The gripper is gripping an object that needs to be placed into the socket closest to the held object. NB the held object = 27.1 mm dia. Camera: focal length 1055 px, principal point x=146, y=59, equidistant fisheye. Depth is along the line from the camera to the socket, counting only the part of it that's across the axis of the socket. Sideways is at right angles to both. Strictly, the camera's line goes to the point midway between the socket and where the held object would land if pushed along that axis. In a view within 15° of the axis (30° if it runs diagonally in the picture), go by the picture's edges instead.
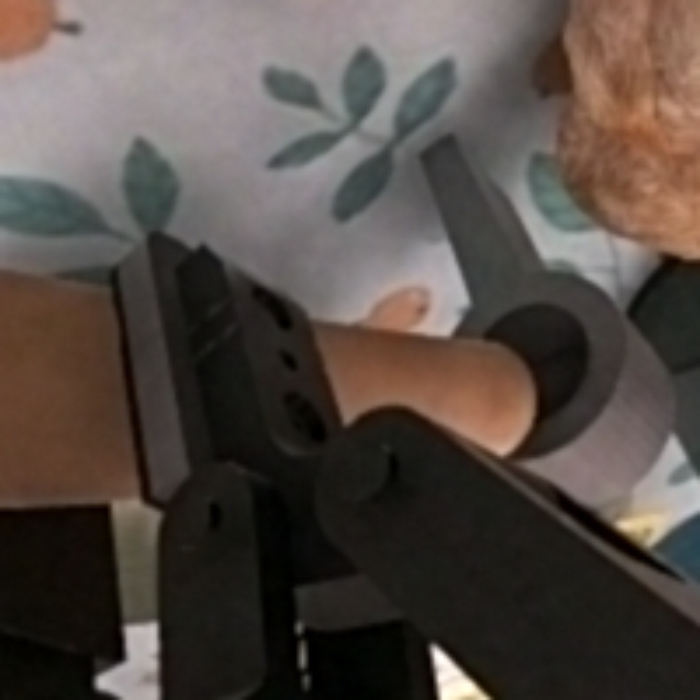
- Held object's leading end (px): x=479, y=401
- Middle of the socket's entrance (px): x=527, y=363
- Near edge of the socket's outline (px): x=571, y=399
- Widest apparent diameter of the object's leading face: 121 px
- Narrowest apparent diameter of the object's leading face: 111 px
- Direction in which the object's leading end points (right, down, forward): [0.64, 0.27, 0.72]
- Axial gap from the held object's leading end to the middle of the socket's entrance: 10.6 mm
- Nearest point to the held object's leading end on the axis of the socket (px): x=509, y=346
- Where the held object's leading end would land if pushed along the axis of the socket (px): x=499, y=416
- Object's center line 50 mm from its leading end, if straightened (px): x=367, y=312
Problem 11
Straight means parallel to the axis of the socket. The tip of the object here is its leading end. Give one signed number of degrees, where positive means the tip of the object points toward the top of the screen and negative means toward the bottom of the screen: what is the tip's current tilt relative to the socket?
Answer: 13
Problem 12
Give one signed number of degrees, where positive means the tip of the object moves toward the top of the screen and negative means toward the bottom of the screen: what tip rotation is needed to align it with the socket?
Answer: -13
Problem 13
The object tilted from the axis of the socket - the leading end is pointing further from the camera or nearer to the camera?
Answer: Further
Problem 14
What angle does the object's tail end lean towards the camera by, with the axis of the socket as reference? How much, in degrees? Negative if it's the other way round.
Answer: 17
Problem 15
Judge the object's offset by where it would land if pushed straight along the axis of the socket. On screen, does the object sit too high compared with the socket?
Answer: No
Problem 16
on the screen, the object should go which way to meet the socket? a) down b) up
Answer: b
